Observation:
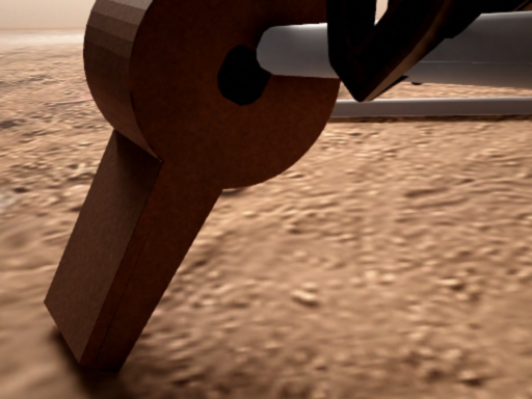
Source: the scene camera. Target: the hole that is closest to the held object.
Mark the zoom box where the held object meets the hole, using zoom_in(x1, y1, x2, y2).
zoom_in(160, 0, 360, 200)
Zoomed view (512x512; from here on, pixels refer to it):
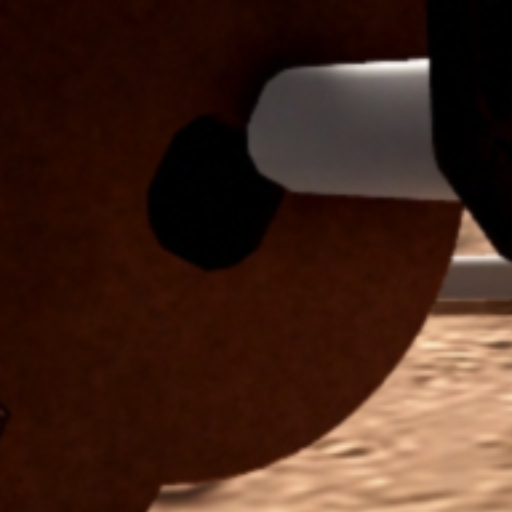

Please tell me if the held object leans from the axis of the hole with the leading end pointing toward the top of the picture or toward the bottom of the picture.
down

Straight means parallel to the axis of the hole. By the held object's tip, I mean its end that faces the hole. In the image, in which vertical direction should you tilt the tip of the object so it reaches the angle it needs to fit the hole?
Up
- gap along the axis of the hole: 1.0 mm
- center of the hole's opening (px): (217, 192)
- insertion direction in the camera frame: [-0.49, -0.30, 0.82]
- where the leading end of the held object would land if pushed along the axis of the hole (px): (294, 128)

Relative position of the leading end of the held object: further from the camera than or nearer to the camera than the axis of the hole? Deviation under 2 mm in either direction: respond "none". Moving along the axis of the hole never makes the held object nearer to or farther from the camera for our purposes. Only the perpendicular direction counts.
further

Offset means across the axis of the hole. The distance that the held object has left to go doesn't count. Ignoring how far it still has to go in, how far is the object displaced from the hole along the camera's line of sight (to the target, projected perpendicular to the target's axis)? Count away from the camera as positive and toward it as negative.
+6.7 mm

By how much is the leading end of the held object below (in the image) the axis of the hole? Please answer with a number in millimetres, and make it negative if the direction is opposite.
-8.7

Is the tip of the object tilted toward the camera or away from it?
away

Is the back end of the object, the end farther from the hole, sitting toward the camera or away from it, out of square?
Toward the camera
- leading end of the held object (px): (299, 129)
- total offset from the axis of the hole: 11.0 mm
